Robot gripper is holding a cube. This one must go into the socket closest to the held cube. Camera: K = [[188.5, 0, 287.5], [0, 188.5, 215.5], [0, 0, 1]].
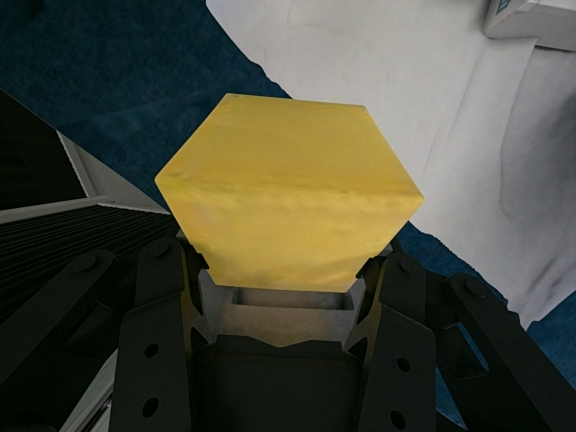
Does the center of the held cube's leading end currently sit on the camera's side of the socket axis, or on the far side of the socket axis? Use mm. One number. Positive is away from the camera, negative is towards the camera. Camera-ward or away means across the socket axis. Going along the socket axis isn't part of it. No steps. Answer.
-4.3

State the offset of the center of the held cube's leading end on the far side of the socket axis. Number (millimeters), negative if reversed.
-4.3

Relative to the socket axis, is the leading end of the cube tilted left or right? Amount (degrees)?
1 deg left

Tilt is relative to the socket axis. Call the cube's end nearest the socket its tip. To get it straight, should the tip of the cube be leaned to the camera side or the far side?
Lean it 8° to the camera side.

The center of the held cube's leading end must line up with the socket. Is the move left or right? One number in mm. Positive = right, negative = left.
8.0

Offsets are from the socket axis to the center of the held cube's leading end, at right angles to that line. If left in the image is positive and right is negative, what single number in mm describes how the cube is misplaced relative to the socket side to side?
+8.0 mm
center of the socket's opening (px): (293, 257)
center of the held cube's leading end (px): (284, 236)
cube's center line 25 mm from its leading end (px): (287, 210)
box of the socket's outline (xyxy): [230, 220, 355, 311]
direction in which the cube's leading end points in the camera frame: [-0.07, 0.66, 0.75]
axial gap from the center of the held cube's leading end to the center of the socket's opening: 26.1 mm
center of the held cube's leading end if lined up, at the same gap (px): (297, 233)
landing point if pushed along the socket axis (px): (282, 260)
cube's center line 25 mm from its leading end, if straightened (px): (287, 206)
